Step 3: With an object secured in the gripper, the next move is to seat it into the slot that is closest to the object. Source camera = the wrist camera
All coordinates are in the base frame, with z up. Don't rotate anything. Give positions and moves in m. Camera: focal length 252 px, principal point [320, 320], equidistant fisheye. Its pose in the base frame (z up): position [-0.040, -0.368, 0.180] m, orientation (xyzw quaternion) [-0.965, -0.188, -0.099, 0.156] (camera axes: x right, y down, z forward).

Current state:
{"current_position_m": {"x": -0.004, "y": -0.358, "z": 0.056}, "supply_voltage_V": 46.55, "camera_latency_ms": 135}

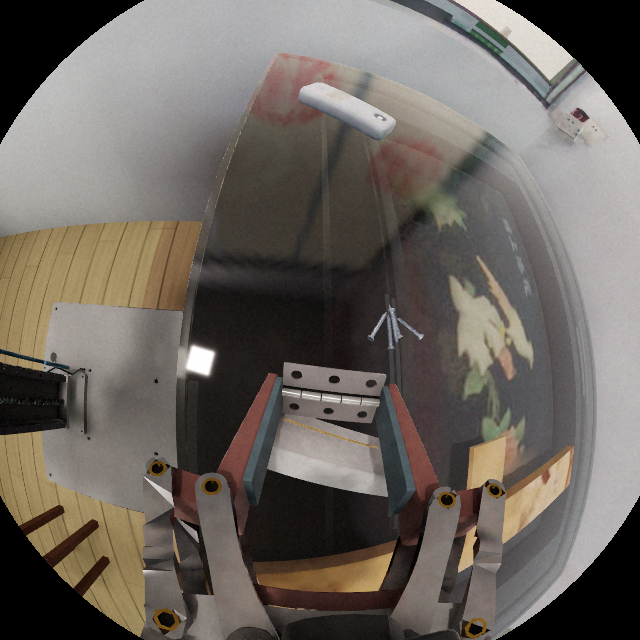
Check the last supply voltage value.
46.55 V
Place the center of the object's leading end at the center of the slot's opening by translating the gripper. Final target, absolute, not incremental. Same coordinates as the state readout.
{"x": 0.004, "y": -0.366, "z": 0.052}
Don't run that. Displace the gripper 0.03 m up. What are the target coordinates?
{"x": -0.004, "y": -0.358, "z": 0.086}
